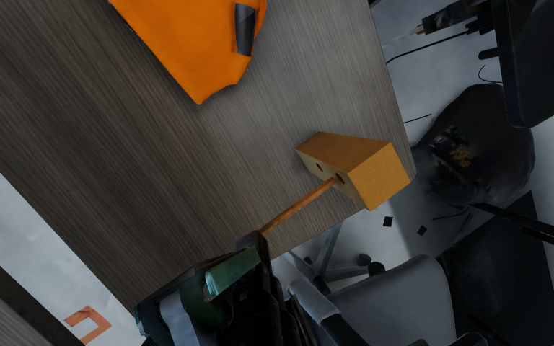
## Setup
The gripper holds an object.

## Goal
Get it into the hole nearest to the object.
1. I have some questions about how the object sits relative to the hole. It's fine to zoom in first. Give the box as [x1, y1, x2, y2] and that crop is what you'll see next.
[280, 130, 380, 230]
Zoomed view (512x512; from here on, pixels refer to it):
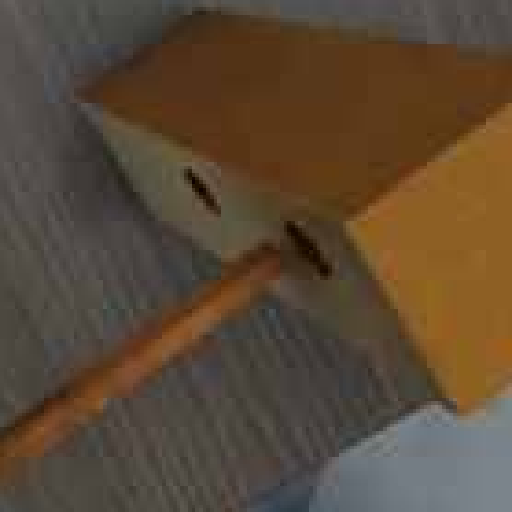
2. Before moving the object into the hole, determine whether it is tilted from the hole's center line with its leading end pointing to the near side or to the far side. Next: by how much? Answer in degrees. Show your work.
If it were straight, the object would be seen about 78° from end-on
It's seen about 75° from end-on
Its rear end leans 78 - 75 = 3° to the near side, so its leading end points to the far side
Answer: Far side, 3°
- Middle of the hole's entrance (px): (307, 249)
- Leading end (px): (278, 254)
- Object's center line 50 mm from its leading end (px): (36, 432)
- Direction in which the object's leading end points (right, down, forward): [0.81, -0.58, 0.08]
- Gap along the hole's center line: 3.5 mm
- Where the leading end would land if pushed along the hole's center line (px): (294, 241)
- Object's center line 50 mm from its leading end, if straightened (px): (36, 431)
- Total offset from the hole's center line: 4.5 mm
